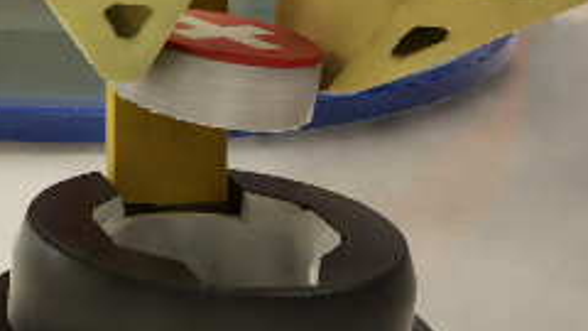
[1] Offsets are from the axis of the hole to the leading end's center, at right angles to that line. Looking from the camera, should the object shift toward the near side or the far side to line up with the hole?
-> Near side
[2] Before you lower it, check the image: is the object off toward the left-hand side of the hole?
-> Yes
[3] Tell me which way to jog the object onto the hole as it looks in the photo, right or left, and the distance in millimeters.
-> Right, 3 millimeters
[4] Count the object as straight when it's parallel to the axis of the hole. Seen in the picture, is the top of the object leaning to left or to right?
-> right
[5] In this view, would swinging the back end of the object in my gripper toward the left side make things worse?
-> No
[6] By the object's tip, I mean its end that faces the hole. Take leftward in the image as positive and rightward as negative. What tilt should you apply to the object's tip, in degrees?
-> -5°
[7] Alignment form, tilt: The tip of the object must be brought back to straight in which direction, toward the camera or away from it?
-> The tip must be brought back 3° away from the camera.
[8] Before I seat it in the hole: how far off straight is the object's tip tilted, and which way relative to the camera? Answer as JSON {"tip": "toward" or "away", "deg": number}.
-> {"tip": "toward", "deg": 3}
